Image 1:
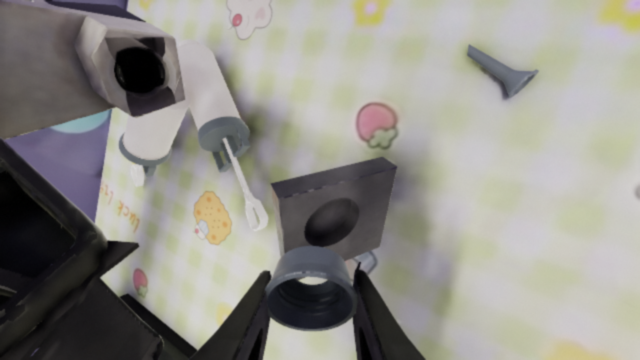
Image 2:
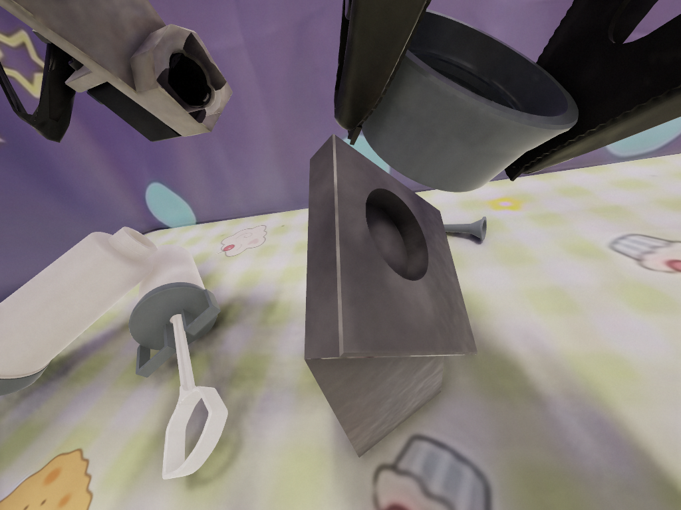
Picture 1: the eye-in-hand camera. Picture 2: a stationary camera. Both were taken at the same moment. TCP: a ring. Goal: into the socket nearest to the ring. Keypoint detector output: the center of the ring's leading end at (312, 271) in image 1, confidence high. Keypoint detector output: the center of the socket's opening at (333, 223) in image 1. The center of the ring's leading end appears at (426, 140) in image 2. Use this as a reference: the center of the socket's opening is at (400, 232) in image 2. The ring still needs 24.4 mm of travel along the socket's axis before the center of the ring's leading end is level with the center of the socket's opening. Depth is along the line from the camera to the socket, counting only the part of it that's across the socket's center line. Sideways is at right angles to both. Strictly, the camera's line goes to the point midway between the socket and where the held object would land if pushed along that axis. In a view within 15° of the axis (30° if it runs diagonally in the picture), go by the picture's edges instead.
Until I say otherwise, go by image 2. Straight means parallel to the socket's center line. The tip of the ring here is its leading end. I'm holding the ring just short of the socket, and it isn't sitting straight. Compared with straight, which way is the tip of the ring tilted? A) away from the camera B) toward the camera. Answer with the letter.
A

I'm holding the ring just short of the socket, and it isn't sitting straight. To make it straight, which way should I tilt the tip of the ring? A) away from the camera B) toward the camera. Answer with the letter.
B

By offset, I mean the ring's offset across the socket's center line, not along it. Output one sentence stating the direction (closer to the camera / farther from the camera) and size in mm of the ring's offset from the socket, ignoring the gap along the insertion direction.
The ring is 15.9 mm closer to the camera.

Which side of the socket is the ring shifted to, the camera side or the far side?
The camera side, 15.9 mm.
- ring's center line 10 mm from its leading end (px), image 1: (310, 292)
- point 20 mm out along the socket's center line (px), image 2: (458, 203)
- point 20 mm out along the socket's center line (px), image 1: (352, 250)

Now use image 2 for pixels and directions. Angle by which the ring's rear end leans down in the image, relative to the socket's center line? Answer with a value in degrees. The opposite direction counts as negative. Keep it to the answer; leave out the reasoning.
-20

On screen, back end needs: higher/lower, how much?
Lower, 20°
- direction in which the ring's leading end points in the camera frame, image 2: [-0.24, 0.48, 0.84]
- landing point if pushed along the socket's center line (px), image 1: (292, 232)
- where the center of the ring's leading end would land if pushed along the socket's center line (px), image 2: (350, 198)
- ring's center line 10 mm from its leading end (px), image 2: (456, 91)
